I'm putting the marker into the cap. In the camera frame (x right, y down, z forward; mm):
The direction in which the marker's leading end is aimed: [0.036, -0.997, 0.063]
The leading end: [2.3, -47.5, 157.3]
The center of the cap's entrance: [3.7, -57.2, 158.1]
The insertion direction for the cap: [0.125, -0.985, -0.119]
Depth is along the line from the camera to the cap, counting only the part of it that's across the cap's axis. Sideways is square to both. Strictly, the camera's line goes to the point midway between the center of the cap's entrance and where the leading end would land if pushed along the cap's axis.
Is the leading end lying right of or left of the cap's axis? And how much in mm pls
left, 0.2 mm
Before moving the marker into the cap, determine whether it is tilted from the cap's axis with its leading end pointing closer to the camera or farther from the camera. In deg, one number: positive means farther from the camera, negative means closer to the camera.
11
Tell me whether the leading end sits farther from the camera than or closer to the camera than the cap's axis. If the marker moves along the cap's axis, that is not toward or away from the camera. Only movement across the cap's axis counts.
closer
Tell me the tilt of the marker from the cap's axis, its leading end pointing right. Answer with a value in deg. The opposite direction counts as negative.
-5
